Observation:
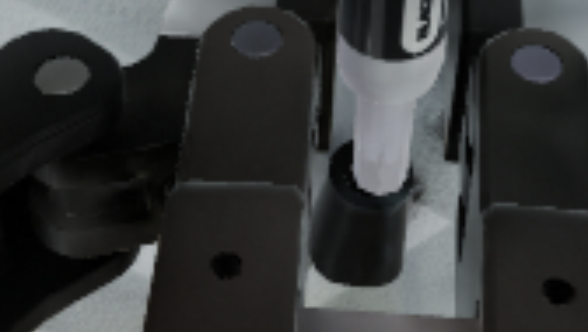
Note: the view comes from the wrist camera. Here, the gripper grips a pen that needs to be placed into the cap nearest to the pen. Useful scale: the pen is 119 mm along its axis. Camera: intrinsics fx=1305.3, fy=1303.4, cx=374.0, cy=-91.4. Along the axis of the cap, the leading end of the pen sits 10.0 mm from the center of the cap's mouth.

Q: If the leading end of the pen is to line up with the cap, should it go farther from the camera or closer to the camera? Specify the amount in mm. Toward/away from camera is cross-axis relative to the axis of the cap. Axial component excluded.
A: 7 mm farther
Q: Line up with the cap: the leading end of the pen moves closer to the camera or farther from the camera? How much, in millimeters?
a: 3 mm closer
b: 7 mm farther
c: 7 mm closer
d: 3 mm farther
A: b
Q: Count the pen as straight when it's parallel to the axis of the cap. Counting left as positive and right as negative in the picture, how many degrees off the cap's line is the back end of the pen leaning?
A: 6°
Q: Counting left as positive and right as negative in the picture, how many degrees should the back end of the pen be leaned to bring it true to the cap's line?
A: -6°
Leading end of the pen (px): (379, 172)
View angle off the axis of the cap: 36 degrees
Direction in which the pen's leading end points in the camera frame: [-0.04, 0.73, 0.68]
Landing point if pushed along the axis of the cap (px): (371, 206)
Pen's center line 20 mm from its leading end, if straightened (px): (399, 98)
